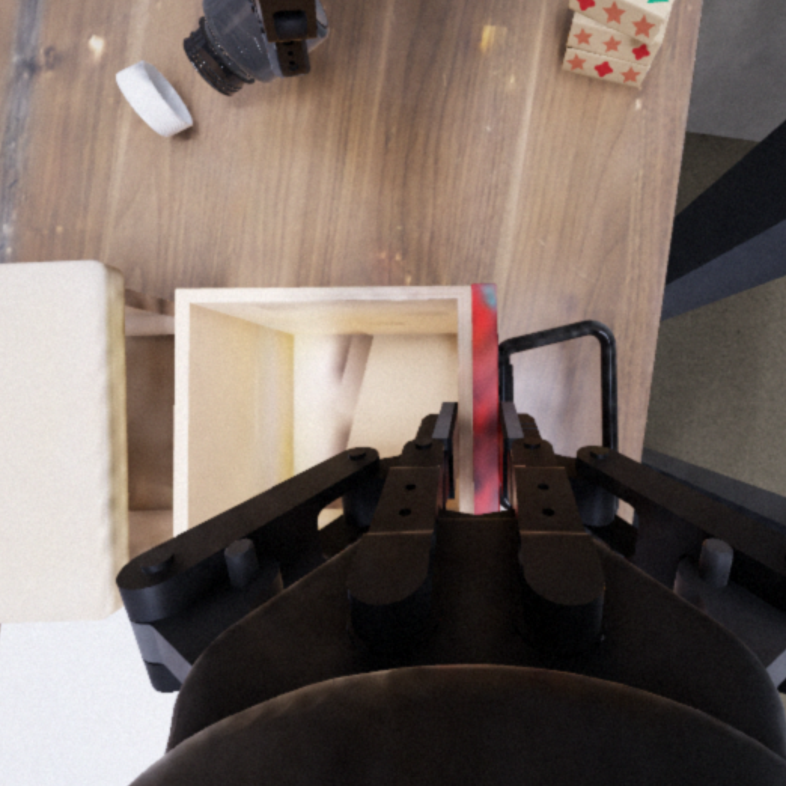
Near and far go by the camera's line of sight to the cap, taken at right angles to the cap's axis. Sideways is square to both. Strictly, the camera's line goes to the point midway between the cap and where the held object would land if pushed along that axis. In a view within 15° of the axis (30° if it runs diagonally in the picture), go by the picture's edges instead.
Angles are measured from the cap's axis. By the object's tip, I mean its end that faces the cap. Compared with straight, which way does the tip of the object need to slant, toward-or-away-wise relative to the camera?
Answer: Toward the camera
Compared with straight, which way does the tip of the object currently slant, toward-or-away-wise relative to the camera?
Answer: Away from the camera
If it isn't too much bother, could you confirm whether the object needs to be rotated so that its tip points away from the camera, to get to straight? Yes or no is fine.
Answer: No
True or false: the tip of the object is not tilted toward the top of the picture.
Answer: True
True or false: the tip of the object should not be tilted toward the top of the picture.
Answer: False
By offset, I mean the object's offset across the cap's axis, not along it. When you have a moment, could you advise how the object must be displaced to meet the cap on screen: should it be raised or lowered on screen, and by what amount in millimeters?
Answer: Lowered, 2.3 mm
